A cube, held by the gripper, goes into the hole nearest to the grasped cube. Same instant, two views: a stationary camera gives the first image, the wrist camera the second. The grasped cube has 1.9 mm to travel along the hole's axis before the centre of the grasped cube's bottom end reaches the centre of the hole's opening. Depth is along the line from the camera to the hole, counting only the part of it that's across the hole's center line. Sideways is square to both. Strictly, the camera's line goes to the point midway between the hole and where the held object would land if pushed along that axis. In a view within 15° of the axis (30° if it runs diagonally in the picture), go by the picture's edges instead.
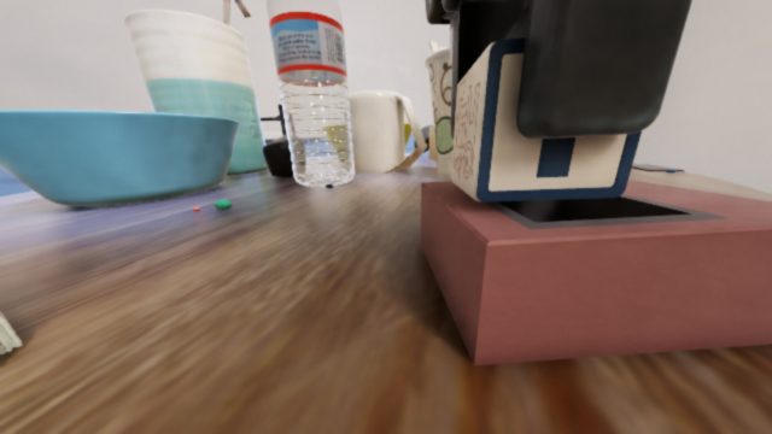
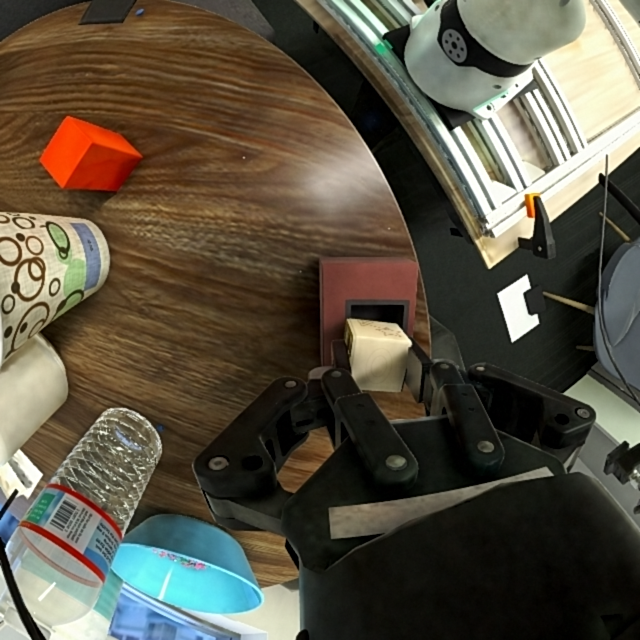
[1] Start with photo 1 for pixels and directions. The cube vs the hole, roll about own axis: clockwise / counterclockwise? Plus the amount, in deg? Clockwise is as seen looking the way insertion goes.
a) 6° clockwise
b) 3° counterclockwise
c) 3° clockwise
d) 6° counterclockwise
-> a
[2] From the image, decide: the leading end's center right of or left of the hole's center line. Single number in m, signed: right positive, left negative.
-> -0.0092
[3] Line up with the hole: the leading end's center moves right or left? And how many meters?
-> Right, 0.0092 m
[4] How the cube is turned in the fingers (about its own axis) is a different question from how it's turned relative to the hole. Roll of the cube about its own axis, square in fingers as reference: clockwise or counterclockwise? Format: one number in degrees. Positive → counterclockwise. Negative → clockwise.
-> -8
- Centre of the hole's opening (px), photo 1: (556, 198)
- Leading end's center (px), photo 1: (515, 188)
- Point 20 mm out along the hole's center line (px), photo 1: (572, 113)
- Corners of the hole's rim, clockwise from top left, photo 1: (470, 189), (567, 184), (696, 213), (535, 222)
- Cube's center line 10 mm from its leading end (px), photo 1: (520, 150)
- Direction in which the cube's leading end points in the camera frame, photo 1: [0.05, 0.96, 0.28]
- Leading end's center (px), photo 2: (368, 344)
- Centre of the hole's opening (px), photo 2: (377, 330)
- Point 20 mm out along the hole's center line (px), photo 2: (385, 343)
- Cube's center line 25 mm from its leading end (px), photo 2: (376, 363)
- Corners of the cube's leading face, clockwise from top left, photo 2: (346, 317), (398, 321), (389, 368), (339, 365)
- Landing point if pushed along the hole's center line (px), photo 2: (368, 342)
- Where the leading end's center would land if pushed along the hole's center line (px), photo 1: (515, 195)
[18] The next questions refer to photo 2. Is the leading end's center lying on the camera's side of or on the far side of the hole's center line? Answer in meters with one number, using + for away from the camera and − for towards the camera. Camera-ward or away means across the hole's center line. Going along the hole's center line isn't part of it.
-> 0.0042
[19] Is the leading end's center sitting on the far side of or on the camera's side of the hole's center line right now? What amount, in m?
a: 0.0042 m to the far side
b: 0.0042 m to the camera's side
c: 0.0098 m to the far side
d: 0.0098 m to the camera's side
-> a
